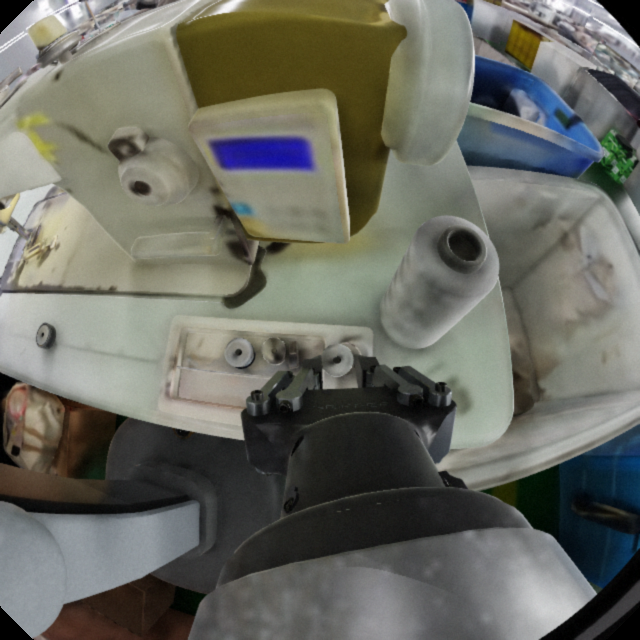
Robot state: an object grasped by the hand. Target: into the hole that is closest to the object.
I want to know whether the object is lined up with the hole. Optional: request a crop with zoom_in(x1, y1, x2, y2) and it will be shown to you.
zoom_in(290, 330, 390, 430)
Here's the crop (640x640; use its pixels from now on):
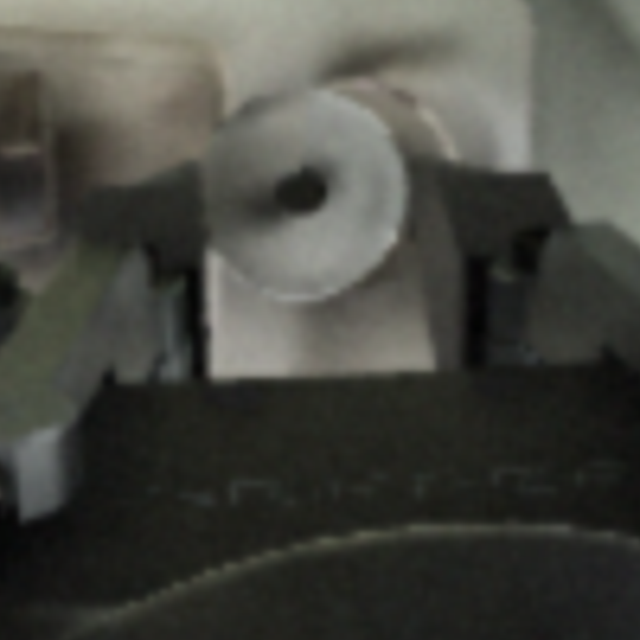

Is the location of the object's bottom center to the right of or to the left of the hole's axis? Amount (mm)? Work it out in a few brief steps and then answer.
Bottom at (297, 199), hole at (354, 182)
Gap along the axis ≈ 1.9 mm
Pushed straight in, it lands at (297, 201)
Its miss has a component of 57.5 px to the left
Scale that way ≈ 7.78 px/mm
Offset = 57.5 / 7.78 = 7.4 mm
So: 7.4 mm left

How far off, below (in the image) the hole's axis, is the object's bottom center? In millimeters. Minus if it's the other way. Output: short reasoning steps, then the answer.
Bottom at (297, 199), hole at (354, 182)
Gap along the axis ≈ 1.9 mm
Pushed straight in, it lands at (297, 201)
Its miss has a component of 19.3 px toward the bottom of the picture
Scale that way ≈ 7.63 px/mm
Offset = 19.3 / 7.63 = 2.5 mm
So: 2.5
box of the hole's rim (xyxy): [246, 77, 461, 288]
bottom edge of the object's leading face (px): (298, 299)
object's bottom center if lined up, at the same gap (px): (355, 179)
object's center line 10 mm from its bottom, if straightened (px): (300, 183)
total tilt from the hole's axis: 6 deg
